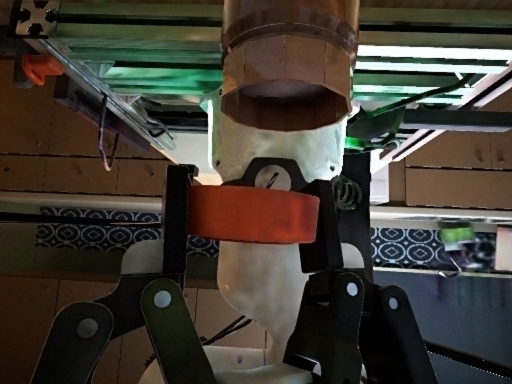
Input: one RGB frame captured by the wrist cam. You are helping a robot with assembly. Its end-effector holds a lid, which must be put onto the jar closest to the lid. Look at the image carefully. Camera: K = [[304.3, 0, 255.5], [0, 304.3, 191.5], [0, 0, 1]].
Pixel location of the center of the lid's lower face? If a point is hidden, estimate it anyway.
(249, 194)
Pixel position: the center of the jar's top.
(284, 111)
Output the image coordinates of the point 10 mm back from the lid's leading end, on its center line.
(247, 219)
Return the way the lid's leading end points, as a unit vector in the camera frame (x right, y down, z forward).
[0.07, -0.99, 0.10]
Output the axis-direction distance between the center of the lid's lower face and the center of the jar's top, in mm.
31.5
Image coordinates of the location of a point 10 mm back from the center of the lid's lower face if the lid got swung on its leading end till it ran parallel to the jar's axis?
(248, 219)
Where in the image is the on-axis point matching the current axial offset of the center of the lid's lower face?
(281, 192)
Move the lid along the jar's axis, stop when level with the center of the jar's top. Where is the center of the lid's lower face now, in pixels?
(253, 121)
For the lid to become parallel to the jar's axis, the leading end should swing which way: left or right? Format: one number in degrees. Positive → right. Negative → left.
-1
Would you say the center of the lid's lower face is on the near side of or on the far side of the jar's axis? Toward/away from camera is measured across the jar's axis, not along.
Far side
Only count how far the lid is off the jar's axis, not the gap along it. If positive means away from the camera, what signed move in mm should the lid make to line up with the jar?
-12.4 mm
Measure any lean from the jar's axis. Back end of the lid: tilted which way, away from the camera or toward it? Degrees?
Away from the camera, 2°
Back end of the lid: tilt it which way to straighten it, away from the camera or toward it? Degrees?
Toward the camera, 2°
